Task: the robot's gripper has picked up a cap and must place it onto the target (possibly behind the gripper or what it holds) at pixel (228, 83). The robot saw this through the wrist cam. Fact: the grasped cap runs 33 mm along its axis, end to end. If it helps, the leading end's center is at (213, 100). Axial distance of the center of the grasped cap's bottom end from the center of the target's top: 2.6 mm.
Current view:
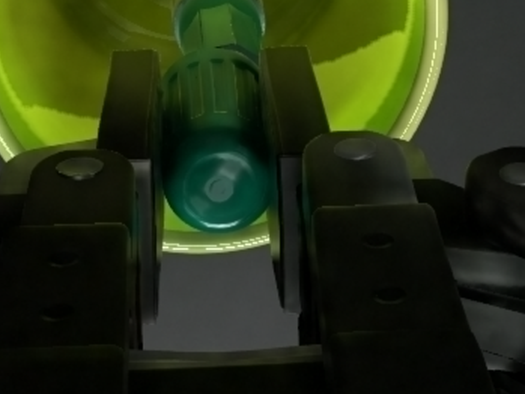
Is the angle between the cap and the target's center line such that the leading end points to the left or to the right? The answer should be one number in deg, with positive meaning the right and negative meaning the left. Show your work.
Leading end at (213, 100)
30 mm back along its center line: (220, 178)
If it were straight, that would be at (222, 180)
The difference has a component of 1.8 px to the left
At about 7.69 px/mm, that's 1.8 / 7.69 = 0.2 mm
Its tail end leans asin(0.2 / 30) = 0° that way
Answer: 0
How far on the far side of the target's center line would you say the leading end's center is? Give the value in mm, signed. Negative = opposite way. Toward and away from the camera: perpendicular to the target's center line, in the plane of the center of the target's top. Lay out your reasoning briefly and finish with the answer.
Leading end at (213, 100), target at (228, 83)
Gap along the axis ≈ 2.6 mm
Pushed straight on, it lands at (212, 94)
Its miss has a component of 9.4 px further from the camera
Scale that way ≈ 6.14 px/mm
Offset = 9.4 / 6.14 = 1.5 mm
Answer: 1.5
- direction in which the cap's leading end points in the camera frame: [-0.04, -0.24, 0.97]
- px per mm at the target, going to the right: 6.5
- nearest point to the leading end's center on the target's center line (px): (228, 88)
